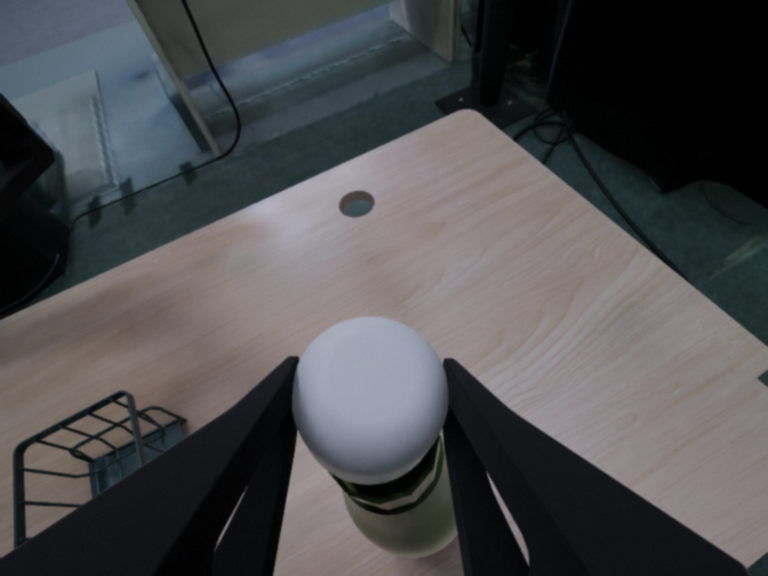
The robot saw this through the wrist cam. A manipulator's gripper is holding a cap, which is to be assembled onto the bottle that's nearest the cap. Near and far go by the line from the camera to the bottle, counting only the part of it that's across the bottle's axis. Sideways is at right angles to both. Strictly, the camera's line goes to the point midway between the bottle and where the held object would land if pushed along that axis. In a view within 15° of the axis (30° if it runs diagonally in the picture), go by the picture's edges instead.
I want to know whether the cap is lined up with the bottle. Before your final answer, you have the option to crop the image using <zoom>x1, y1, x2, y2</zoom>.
<zoom>250, 256, 570, 576</zoom>
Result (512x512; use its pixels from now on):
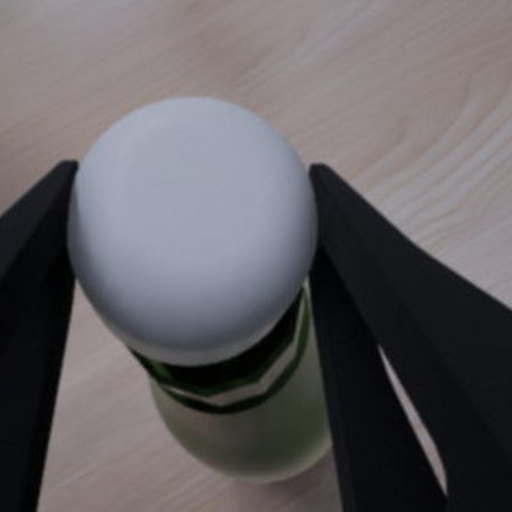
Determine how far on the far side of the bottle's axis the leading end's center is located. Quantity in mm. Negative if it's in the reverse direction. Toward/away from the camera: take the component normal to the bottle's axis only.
7.8
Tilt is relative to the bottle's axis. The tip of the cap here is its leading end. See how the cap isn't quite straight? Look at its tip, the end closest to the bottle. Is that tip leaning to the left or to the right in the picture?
Left
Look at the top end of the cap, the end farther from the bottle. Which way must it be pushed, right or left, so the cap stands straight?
Left
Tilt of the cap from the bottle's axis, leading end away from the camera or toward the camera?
Away
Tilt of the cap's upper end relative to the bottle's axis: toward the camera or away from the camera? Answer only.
Toward
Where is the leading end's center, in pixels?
(191, 244)
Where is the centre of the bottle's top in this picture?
(207, 289)
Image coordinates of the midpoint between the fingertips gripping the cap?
(194, 187)
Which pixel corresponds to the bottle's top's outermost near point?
(256, 382)
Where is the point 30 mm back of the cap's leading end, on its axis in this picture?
(196, 194)
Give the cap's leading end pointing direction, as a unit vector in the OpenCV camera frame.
[-0.06, 0.52, 0.85]
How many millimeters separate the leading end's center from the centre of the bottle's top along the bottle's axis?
Unclear when looking along the axis: roughly 0 to 14 mm. A look from the side would help.
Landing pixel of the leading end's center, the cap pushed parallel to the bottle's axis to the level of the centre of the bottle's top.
(194, 251)
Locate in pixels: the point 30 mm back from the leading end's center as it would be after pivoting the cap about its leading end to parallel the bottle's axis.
(164, 192)
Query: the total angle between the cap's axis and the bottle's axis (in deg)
10 deg
